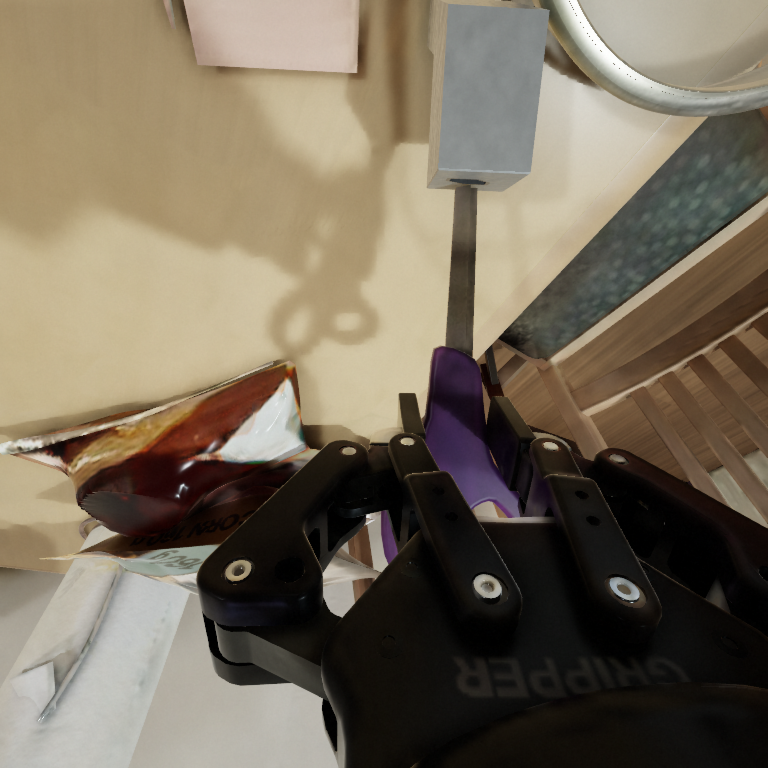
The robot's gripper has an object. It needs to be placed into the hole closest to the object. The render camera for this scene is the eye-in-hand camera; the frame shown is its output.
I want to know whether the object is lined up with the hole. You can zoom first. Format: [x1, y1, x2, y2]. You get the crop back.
[400, 140, 550, 290]
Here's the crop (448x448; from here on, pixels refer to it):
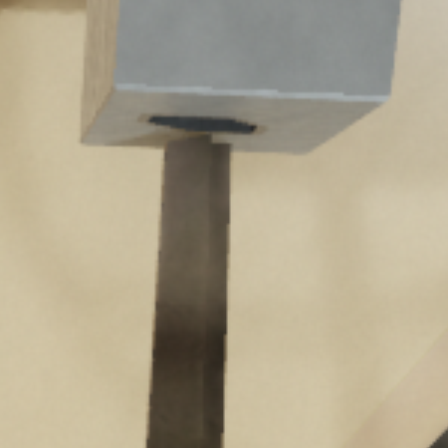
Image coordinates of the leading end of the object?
(198, 136)
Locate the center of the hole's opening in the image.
(202, 124)
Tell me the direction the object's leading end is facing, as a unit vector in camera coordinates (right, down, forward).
[0.00, -0.99, -0.16]
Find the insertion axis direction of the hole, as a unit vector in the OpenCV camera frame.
[0.03, -0.97, -0.26]
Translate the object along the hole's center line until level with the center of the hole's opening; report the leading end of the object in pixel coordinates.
(198, 132)
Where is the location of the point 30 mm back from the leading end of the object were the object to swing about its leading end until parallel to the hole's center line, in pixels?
(179, 371)
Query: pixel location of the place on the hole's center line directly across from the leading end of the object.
(202, 129)
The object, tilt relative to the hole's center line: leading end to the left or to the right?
left
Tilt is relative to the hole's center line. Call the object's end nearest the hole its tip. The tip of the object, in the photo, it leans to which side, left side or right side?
left
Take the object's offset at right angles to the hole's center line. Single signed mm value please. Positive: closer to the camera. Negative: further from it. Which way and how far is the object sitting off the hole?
-3.9
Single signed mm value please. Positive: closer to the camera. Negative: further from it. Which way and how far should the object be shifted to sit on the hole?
3.9
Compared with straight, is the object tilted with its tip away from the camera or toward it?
It's tilted with its tip away from the camera.
